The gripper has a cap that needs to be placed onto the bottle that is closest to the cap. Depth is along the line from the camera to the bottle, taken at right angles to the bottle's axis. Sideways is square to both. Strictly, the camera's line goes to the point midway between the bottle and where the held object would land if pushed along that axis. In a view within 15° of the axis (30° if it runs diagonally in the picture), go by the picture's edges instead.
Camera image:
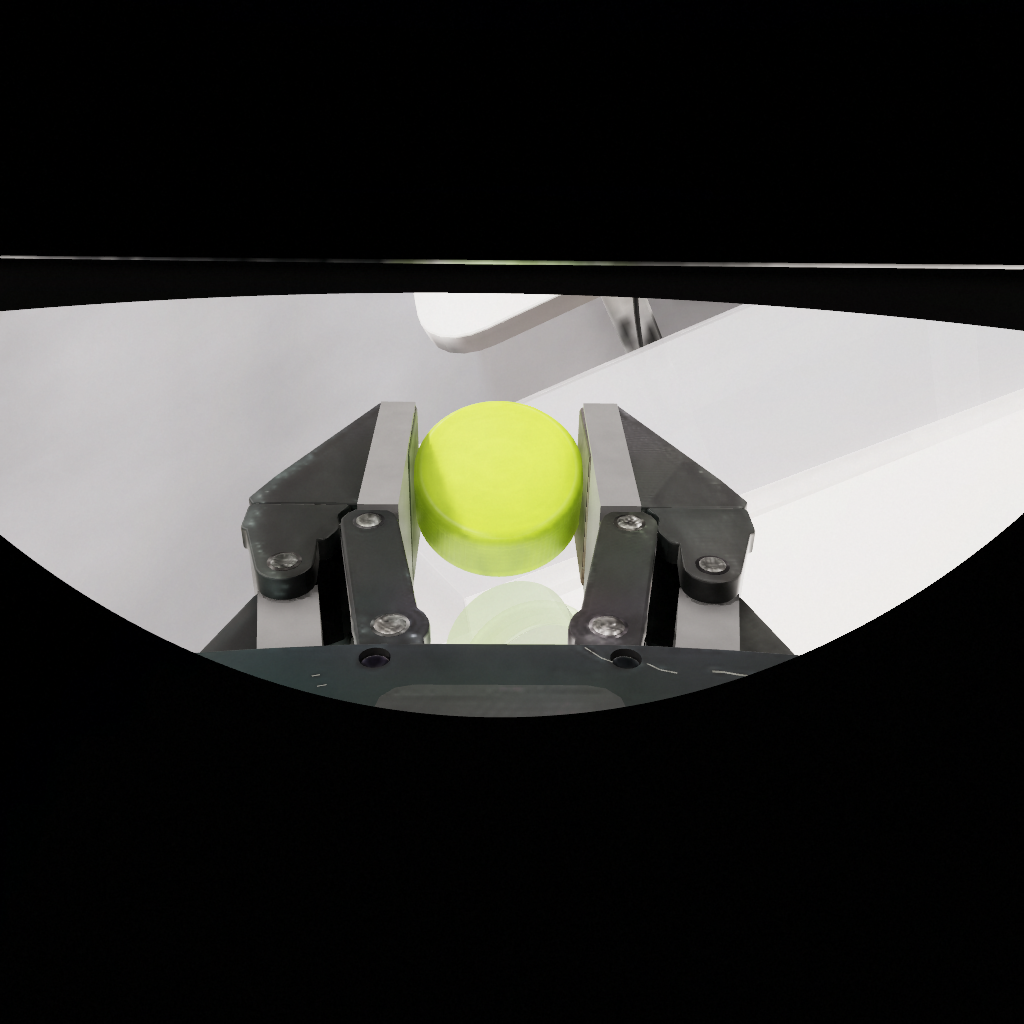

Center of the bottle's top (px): (507, 638)
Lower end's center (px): (498, 503)
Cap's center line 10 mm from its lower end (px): (498, 472)
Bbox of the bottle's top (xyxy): [446, 580, 570, 701]
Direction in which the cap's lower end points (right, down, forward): [-0.02, 0.52, 0.86]
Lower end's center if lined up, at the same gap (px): (459, 579)
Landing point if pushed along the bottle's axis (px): (540, 566)
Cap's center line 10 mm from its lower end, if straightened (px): (476, 469)
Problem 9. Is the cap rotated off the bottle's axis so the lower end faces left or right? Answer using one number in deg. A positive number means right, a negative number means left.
-16
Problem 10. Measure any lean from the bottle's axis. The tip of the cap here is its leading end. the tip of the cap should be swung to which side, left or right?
right
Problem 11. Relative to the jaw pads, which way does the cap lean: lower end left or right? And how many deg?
0°
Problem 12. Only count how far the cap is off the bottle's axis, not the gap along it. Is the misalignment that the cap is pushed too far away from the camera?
Yes
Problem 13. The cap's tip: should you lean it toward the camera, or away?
toward
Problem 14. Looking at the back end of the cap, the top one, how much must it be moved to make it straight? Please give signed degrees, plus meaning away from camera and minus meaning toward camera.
+18°
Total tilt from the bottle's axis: 24°
